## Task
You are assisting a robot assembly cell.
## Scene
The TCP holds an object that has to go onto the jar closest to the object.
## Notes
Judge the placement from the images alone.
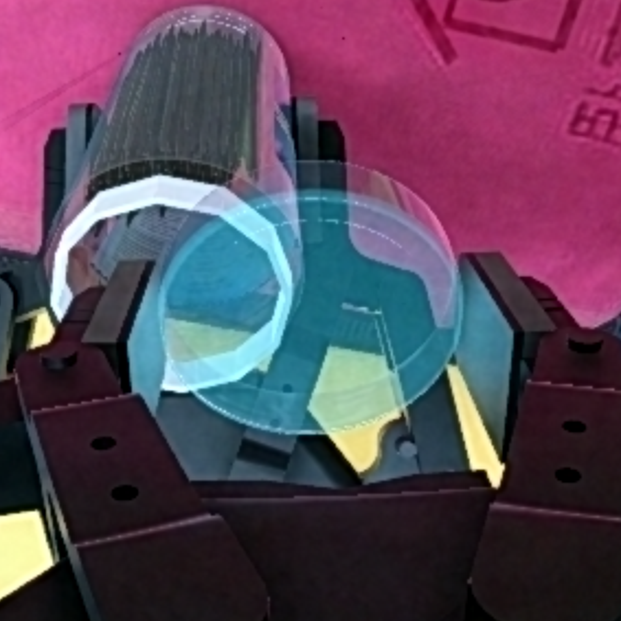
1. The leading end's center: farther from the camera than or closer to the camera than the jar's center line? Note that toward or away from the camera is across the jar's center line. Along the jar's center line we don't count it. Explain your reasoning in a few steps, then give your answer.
Leading end at (309, 288), jar at (169, 303)
Gap along the axis ≈ 5.7 mm
Pushed straight on, it lands at (307, 270)
Its miss has a component of 40.1 px closer to the camera
Scale that way ≈ 4.17 px/mm
Offset = 40.1 / 4.17 = 9.6 mm
Final answer: Closer
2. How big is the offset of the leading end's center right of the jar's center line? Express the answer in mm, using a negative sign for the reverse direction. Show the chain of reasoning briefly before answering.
Leading end at (309, 288), jar at (169, 303)
Gap along the axis ≈ 5.7 mm
Pushed straight on, it lands at (307, 270)
Its miss has a component of 137.3 px right
Scale that way ≈ 5.17 px/mm
Offset = 137.3 / 5.17 = 26.6 mm
Final answer: 26.6
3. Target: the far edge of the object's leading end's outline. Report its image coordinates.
(297, 395)
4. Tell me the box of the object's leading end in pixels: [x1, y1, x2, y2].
[162, 158, 453, 395]
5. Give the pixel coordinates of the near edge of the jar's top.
(169, 198)
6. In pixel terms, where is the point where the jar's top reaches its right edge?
(290, 310)
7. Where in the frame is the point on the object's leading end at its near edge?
(323, 158)
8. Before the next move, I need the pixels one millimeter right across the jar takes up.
5.1
